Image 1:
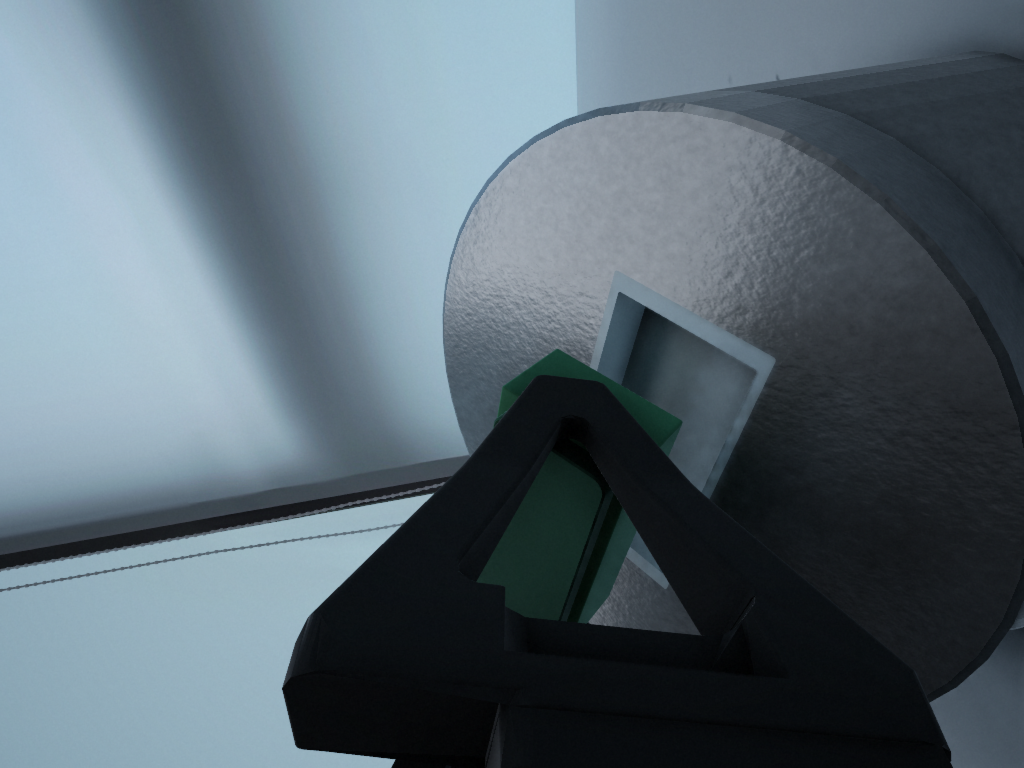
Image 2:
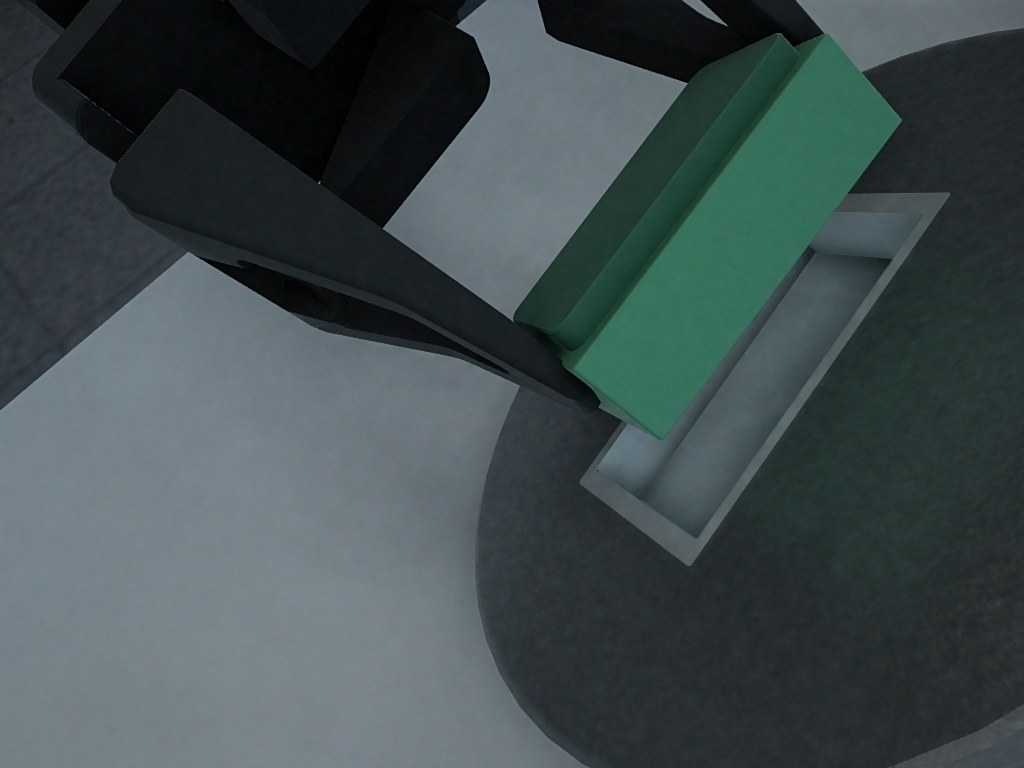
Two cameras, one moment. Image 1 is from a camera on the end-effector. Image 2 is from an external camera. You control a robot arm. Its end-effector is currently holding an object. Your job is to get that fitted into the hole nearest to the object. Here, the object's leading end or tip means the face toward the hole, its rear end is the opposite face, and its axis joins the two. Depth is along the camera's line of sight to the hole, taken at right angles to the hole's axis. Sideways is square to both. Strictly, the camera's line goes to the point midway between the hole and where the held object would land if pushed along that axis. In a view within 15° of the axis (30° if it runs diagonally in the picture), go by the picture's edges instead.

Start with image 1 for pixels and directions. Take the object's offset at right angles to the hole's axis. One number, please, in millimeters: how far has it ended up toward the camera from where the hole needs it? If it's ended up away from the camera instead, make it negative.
-8.3 mm

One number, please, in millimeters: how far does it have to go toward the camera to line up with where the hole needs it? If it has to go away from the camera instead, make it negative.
+8.3 mm

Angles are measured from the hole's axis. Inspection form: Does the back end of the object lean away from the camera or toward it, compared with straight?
The back end leans 2° toward the camera.

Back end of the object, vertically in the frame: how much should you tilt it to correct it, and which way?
7°, up
